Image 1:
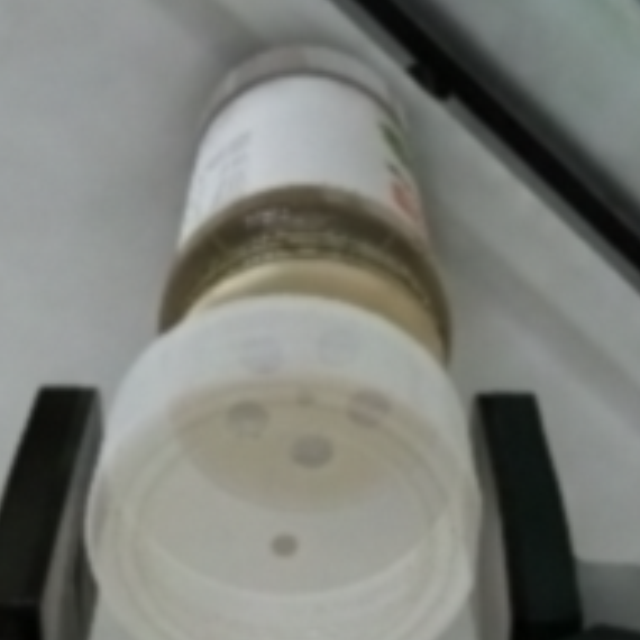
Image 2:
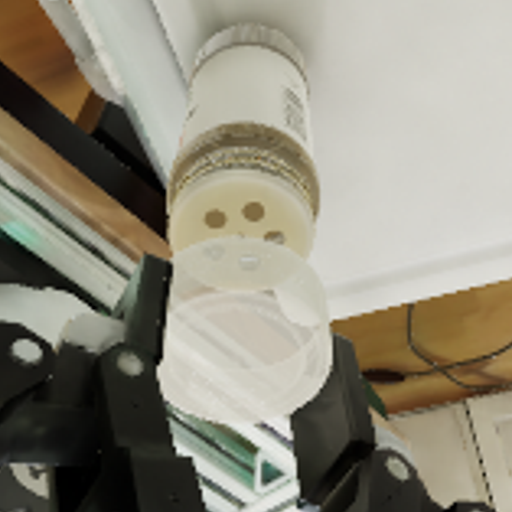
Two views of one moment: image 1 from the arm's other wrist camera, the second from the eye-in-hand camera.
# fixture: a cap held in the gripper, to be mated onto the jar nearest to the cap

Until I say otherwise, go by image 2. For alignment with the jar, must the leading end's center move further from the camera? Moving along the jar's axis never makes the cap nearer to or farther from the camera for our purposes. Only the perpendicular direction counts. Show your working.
Image 2: leading end at [237, 308], jar at [241, 238]
Image 1: leading end at [287, 457], jar at [305, 398]
Let g be the gap along the axis, d the offset away from image 2's camera, and s the offset to the right in image 2
s ≈ -0.1 mm
In image 2 it looks 17.4 mm out along the axis: 0.59 g + 0.81 d = 17.4
In image 1 it looks 7.1 mm out along the axis: 0.49 g - 0.78 d + 0.38 s = 7.1
Solving: g = 22.6 mm, d = 5.0 mm
Answer: no
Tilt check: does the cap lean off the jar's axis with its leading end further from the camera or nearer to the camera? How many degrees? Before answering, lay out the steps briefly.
If it were straight, the cap would be seen about 41° from end-on
It's seen about 41° from end-on
Its back end leans 41 - 41 = 0°
Answer: 0°
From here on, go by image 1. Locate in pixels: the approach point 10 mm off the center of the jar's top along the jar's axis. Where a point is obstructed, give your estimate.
[305, 435]
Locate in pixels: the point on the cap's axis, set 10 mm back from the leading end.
[285, 505]
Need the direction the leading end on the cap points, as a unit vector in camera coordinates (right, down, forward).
[0.02, -0.47, 0.88]
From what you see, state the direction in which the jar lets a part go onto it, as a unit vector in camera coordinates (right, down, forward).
[0.02, -0.46, 0.89]
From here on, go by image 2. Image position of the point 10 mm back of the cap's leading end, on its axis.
[237, 336]
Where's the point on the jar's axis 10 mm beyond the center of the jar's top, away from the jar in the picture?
[240, 261]
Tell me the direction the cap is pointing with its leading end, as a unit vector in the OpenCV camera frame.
[0.03, -0.56, 0.83]
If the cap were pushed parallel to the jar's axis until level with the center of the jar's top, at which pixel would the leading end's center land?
[240, 253]
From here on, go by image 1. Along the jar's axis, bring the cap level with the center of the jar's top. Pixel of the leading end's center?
[289, 368]
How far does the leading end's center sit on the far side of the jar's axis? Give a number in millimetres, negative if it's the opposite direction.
-4.6
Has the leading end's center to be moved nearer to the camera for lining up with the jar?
no
